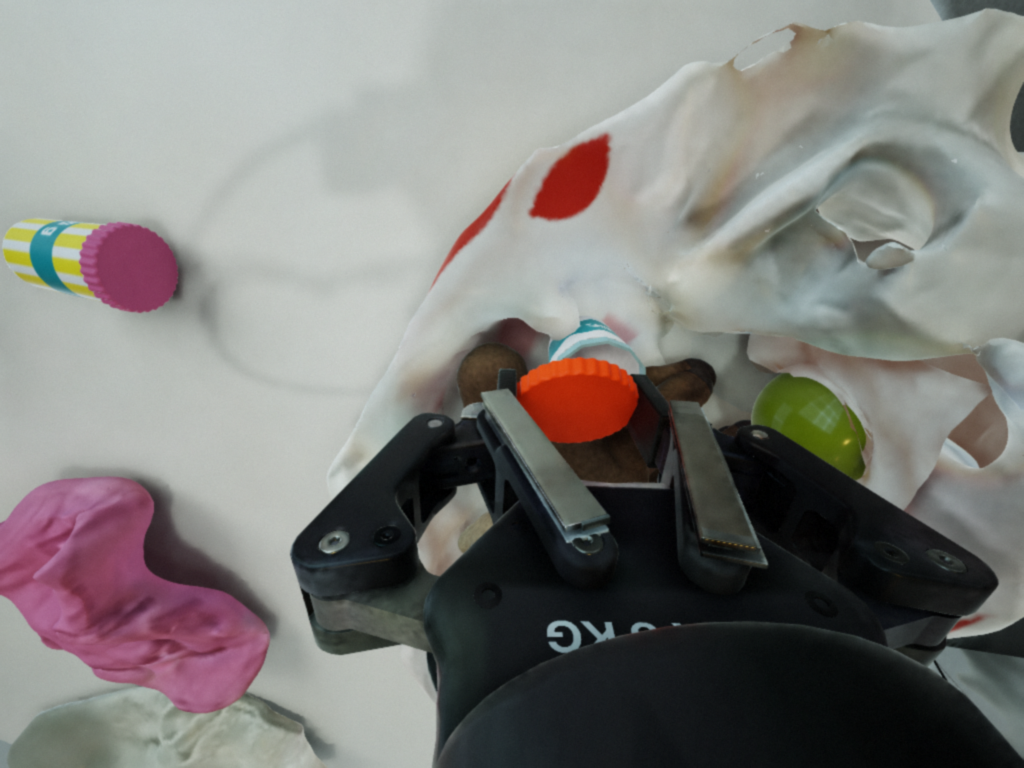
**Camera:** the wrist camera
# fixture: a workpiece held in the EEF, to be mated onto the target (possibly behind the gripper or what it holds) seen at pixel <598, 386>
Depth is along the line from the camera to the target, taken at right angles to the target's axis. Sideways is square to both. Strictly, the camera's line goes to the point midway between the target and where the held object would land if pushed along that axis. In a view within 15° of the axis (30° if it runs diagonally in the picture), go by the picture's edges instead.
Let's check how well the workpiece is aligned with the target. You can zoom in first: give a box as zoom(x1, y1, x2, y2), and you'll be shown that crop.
zoom(420, 220, 680, 480)
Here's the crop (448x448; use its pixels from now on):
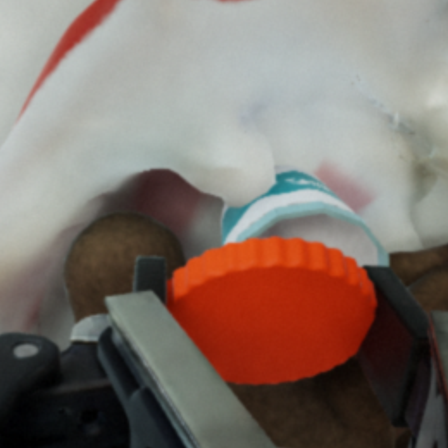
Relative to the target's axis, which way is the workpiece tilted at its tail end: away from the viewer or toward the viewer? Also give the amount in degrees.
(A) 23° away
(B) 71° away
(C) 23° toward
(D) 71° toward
A
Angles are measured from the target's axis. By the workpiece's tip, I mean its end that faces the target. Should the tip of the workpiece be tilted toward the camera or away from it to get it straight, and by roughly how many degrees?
Away from the camera, 23°
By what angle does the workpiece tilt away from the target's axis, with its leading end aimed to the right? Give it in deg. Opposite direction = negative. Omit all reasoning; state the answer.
10
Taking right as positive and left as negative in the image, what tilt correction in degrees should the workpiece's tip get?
-10°
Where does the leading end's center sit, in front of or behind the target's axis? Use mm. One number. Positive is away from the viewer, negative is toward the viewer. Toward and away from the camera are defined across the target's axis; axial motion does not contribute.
-11
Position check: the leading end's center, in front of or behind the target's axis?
In front
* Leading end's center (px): [263, 305]
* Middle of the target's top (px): [307, 286]
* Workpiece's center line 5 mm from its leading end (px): [265, 322]
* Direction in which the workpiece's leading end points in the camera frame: [0.01, -0.79, 0.61]
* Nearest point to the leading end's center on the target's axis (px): [323, 324]
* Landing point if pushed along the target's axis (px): [252, 269]
